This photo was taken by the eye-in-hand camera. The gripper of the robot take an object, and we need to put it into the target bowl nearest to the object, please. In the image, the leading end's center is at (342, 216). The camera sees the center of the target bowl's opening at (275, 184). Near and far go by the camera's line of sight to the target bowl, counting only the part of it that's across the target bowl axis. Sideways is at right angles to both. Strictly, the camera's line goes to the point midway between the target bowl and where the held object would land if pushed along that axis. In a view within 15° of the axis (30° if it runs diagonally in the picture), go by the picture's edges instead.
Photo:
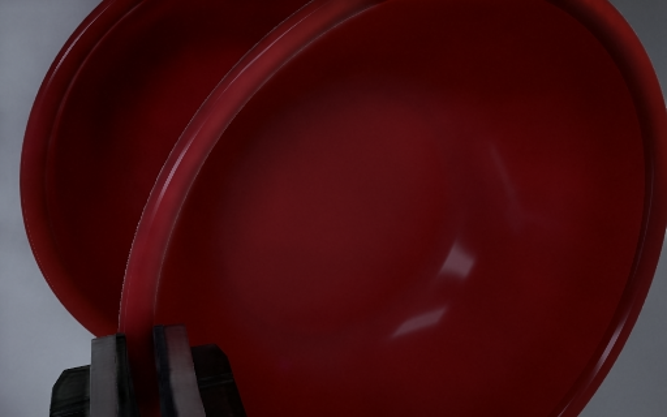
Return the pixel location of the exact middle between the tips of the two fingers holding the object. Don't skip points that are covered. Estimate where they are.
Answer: (143, 368)

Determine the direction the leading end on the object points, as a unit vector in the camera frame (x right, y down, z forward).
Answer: [-0.47, -0.33, 0.82]

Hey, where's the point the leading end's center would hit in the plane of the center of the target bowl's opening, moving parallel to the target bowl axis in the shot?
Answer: (307, 182)

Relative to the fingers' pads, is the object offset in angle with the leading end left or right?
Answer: Left

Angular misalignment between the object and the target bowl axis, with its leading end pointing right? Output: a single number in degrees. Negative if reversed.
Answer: -5

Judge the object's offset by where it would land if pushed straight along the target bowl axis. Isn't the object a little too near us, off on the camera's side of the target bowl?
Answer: No

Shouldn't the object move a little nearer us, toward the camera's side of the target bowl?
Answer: Yes

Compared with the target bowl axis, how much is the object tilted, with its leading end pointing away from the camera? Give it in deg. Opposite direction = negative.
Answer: 1

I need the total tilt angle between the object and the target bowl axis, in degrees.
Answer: 5
